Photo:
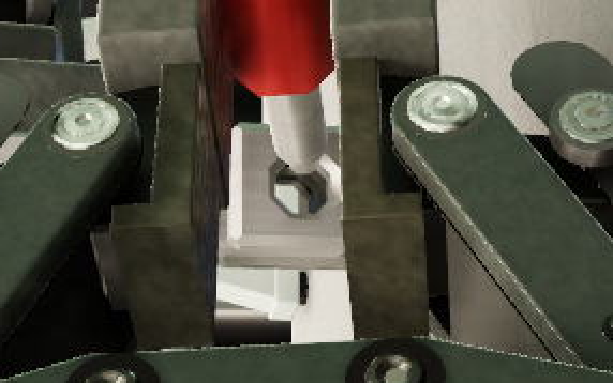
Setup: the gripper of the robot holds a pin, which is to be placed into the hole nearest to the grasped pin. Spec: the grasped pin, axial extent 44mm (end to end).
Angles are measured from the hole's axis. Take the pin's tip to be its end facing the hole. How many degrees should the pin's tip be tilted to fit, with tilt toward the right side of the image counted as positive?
-16°
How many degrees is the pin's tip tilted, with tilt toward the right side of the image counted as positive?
16°
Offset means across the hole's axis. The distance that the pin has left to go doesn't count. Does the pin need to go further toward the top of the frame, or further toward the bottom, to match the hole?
Further toward the bottom
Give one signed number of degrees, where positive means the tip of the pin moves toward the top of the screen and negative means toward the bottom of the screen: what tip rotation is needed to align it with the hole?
13
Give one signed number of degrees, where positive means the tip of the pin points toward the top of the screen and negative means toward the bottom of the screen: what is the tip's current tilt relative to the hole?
-13
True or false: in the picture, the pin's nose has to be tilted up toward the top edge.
True
